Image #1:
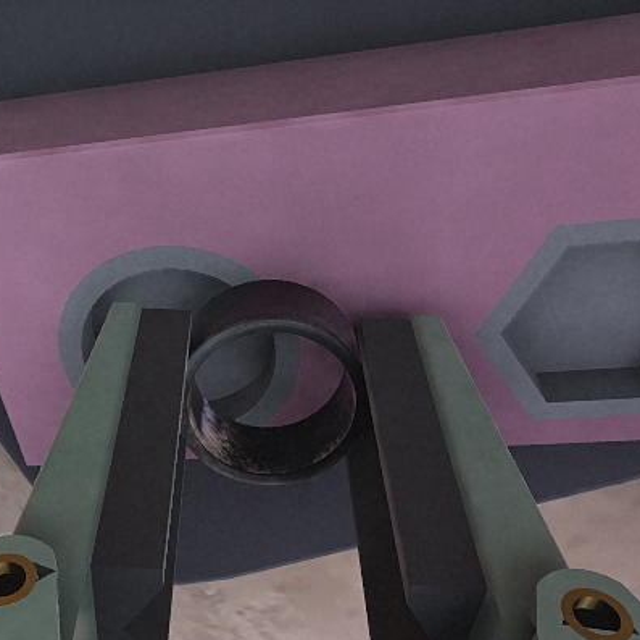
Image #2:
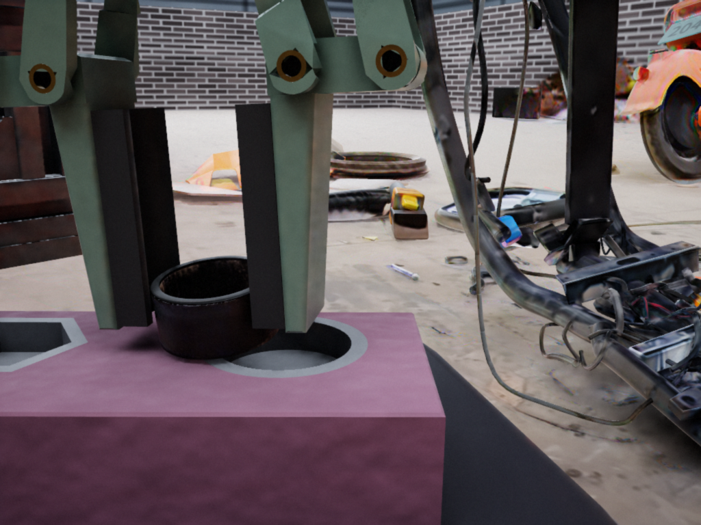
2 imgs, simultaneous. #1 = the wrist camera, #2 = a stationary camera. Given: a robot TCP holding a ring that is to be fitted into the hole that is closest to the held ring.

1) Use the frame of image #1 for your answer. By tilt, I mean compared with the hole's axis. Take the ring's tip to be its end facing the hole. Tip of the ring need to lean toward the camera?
Yes

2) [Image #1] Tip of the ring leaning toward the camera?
No

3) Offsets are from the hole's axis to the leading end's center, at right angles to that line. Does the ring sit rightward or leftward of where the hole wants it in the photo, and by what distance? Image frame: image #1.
Rightward, 15.3 mm

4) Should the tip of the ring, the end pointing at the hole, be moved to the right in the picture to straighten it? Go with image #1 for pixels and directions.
Yes

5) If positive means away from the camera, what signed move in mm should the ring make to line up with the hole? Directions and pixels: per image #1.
+3.3 mm

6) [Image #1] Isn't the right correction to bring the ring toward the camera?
No

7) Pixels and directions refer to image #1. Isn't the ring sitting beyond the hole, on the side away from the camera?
No
